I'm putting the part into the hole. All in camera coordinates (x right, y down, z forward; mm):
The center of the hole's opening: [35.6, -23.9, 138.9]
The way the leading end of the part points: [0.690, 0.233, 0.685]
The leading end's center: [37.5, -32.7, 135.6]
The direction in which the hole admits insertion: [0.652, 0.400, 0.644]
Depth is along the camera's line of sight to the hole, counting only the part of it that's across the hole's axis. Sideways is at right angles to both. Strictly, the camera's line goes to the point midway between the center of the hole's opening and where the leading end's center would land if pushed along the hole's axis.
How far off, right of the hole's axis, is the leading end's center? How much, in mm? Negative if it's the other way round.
8.0
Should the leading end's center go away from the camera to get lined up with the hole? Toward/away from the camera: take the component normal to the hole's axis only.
no
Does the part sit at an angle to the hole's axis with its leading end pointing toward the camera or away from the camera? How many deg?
away, 7°
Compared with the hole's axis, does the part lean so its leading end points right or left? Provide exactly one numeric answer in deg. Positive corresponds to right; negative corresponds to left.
7
